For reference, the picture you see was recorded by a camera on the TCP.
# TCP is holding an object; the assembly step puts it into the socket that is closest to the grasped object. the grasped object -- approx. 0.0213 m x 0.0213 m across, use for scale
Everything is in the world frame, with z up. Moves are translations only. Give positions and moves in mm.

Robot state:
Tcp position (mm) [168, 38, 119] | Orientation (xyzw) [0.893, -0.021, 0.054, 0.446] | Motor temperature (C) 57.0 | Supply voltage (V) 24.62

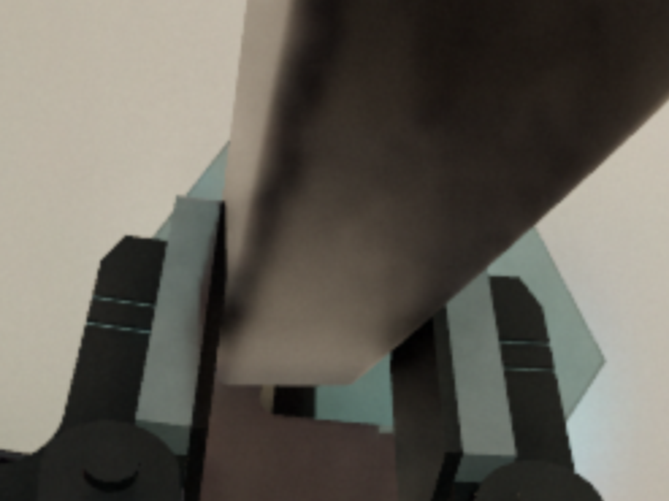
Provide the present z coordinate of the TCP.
119
